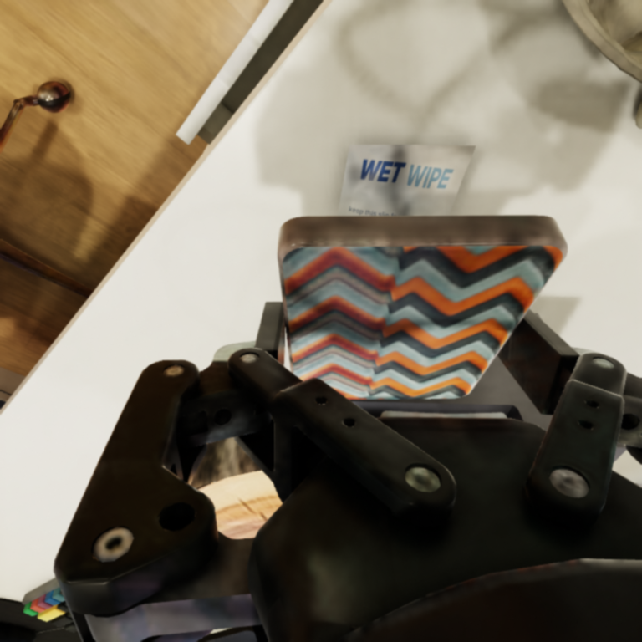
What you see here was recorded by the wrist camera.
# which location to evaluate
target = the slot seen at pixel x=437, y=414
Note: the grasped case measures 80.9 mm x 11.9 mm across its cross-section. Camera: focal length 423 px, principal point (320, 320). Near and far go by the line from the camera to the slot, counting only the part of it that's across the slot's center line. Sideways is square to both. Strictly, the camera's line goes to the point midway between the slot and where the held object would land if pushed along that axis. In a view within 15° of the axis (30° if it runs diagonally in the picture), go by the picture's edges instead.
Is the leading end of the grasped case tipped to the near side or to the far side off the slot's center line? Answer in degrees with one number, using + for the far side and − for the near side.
+16
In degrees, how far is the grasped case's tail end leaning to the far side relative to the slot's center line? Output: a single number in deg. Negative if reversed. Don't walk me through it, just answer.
-16
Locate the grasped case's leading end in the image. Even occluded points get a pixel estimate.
(379, 388)
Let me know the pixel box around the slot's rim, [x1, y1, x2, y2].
[349, 401, 526, 427]
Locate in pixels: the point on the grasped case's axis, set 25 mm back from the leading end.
(386, 363)
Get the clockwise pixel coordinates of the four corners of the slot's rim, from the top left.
(349, 401), (515, 405), (526, 427), (351, 424)
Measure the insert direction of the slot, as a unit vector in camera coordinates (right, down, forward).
[-0.08, 0.76, 0.65]
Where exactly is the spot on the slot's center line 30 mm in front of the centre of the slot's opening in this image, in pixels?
(455, 370)
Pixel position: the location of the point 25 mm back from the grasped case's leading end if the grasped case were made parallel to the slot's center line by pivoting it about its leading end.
(388, 351)
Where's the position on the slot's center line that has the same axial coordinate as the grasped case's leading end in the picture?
(440, 406)
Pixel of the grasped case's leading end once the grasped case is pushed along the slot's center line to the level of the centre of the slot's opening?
(377, 396)
